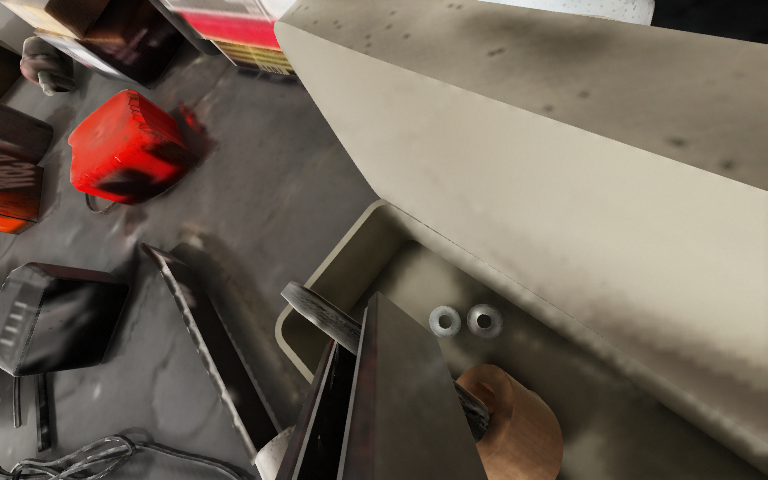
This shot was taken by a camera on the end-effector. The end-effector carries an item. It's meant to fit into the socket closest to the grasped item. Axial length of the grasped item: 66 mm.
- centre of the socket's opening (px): [473, 408]
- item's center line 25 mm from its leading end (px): [406, 374]
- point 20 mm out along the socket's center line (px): [425, 372]
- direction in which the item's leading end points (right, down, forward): [0.77, 0.62, 0.12]
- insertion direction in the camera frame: [0.77, 0.62, 0.13]
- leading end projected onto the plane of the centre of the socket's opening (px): [477, 427]
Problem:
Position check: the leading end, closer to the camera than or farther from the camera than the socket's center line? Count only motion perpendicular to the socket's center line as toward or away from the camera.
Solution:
closer
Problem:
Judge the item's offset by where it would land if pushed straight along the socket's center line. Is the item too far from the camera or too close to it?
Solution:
Too close to the camera, by 4.8 mm.
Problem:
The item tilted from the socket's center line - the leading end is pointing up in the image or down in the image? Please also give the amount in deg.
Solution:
0°
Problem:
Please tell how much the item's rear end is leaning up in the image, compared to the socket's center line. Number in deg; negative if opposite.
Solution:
0
